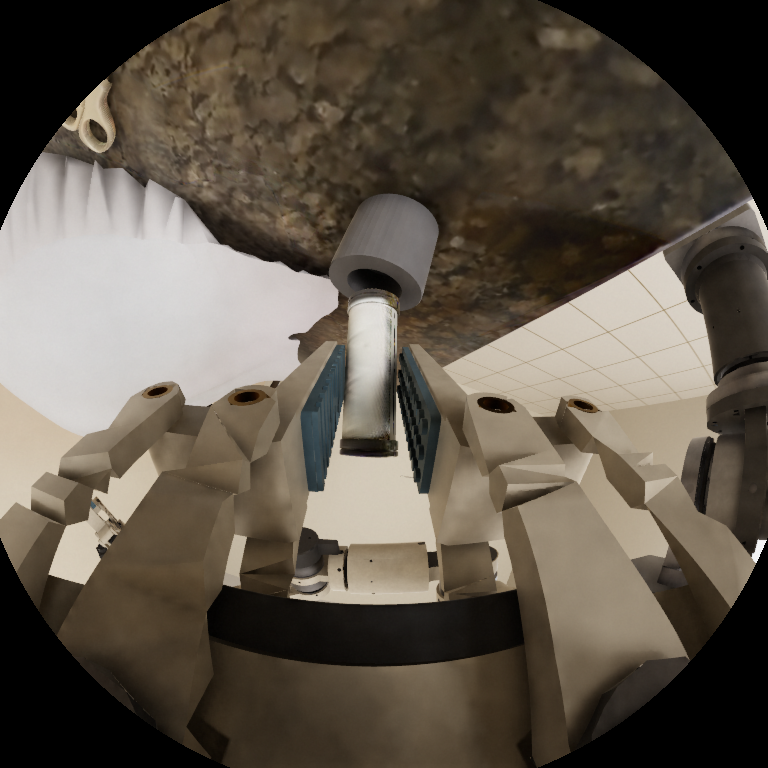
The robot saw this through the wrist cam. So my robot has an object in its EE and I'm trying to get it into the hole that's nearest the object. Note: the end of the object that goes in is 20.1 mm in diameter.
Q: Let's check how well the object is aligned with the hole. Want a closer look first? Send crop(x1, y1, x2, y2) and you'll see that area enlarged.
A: crop(240, 240, 560, 560)
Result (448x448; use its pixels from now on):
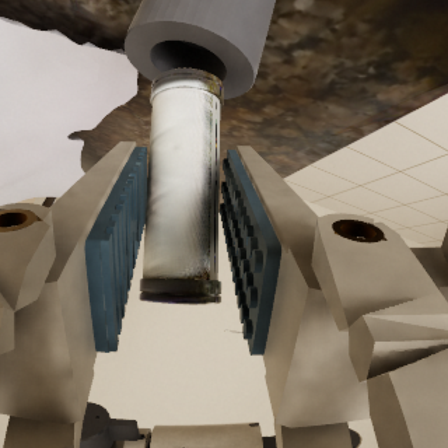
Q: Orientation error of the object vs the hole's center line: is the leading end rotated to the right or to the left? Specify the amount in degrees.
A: 14 deg left
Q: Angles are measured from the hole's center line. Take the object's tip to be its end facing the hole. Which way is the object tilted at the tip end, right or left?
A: Left
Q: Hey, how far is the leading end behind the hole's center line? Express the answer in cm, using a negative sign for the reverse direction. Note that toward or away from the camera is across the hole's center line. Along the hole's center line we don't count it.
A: -0.08
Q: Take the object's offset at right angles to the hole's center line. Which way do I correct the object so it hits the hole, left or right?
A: left
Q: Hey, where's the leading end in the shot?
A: (187, 85)
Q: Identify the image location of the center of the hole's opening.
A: (187, 65)
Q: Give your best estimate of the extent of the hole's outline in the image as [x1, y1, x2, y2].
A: [150, 40, 226, 86]
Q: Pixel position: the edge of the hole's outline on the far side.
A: (181, 82)
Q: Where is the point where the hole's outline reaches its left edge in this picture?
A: (149, 52)
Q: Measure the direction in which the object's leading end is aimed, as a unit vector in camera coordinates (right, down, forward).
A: [0.02, -0.97, 0.23]
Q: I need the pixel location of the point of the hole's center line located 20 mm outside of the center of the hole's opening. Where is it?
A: (166, 124)
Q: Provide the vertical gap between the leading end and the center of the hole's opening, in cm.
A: 0.71
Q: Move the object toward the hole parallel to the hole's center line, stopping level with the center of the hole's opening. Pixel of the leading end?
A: (194, 65)
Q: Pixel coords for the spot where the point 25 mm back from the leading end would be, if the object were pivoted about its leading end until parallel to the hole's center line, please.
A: (160, 167)
